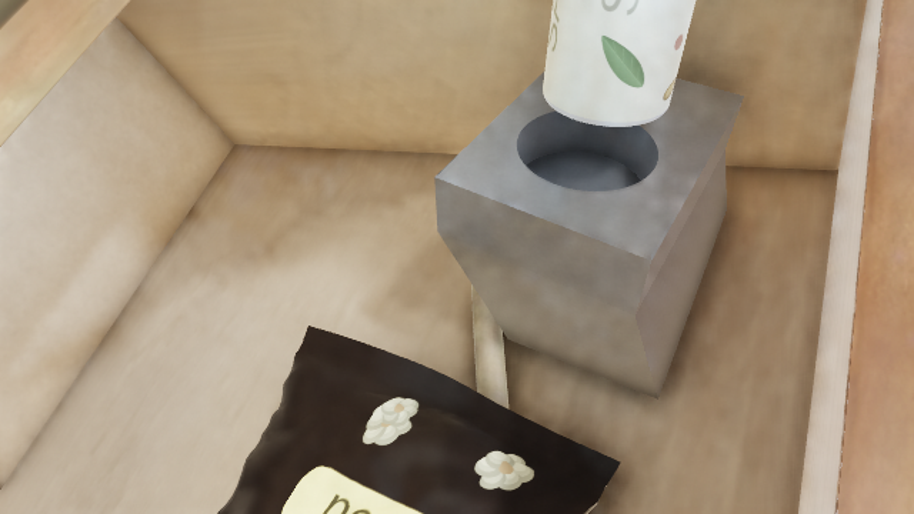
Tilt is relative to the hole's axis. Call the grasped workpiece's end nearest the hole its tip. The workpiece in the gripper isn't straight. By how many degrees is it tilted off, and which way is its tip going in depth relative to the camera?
7°, tip toward the camera

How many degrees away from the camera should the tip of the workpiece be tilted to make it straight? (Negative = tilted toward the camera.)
7°

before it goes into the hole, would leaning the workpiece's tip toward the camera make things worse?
yes

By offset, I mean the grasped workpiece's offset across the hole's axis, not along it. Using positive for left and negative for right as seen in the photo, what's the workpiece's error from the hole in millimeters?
-3.0 mm

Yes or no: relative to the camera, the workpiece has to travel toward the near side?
Yes

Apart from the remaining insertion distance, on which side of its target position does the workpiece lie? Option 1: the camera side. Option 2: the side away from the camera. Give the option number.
2

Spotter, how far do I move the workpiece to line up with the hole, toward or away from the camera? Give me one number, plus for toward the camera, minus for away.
+13.1 mm
